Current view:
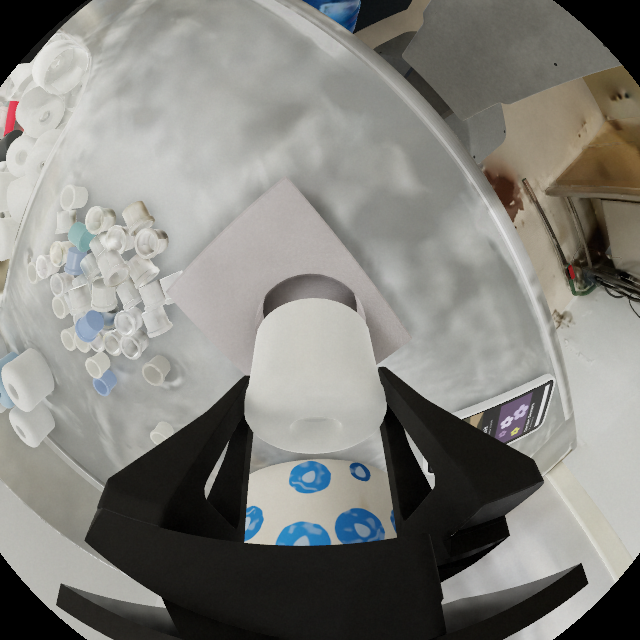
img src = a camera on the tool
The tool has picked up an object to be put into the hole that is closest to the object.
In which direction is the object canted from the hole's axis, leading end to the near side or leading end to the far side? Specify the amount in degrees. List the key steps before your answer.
Leading end at (313, 345)
30 mm back along its center line: (314, 394)
If it were straight, that would be at (314, 377)
The difference has a component of 18.5 px to the far side
At about 1.97 px/mm, that's 18.5 / 1.97 = 9.4 mm
Its rear end leans asin(9.4 / 30) = 18° that way, so its leading end points to the near side
Final answer: near side, 18 degrees

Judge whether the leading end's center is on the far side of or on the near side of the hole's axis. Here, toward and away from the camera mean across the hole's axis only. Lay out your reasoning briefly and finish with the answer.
Leading end at (313, 345), hole at (310, 329)
Gap along the axis ≈ 9.7 mm
Pushed straight in, it lands at (312, 337)
Its miss has a component of 8.3 px to the far side
Scale that way ≈ 1.73 px/mm
Offset = 8.3 / 1.73 = 4.8 mm
Final answer: far side
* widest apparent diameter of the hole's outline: 111 px
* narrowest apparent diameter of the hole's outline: 103 px
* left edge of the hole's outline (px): (255, 331)
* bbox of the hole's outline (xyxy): [254, 273, 366, 377]
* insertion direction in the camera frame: [-0.04, -0.35, 0.94]
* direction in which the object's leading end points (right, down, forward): [-0.04, -0.63, 0.78]
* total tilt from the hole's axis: 18 degrees
